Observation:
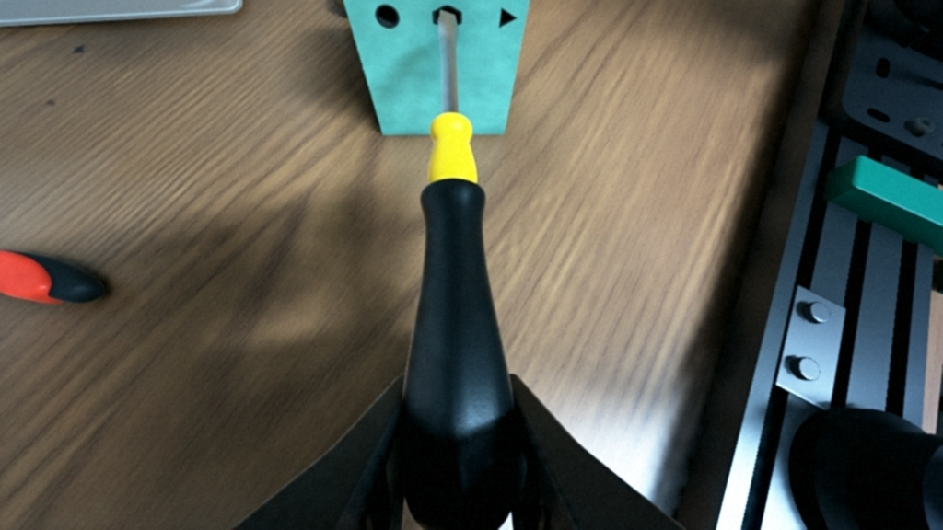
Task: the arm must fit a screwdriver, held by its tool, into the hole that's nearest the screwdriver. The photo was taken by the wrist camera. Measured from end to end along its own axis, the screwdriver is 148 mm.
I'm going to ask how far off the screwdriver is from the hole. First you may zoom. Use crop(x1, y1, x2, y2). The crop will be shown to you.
crop(400, 0, 500, 100)
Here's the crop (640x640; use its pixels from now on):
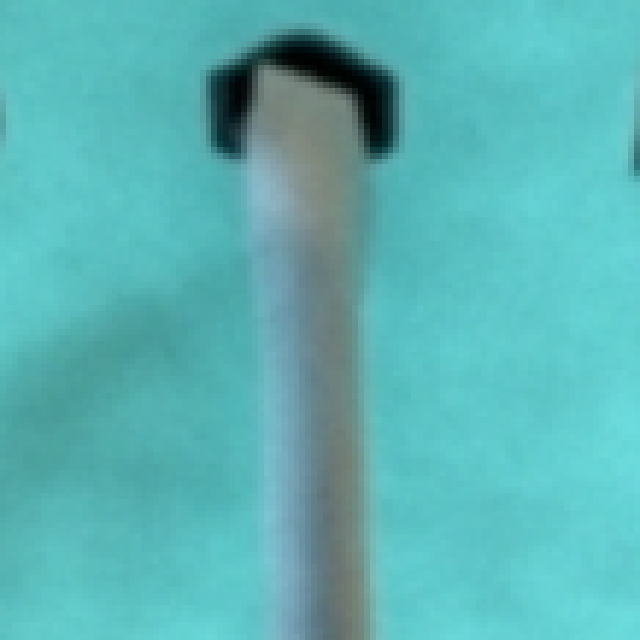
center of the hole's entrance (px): (303, 111)
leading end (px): (304, 85)
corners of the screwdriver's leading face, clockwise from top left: (257, 56), (357, 92), (349, 113), (250, 77)
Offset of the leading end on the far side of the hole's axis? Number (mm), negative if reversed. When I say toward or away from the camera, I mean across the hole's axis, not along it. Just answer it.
-7.1
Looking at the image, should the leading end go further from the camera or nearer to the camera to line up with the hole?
further
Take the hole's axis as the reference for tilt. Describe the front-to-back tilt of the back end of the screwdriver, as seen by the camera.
Leaning away from the camera
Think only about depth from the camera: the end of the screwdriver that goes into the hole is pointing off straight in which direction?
Toward the camera
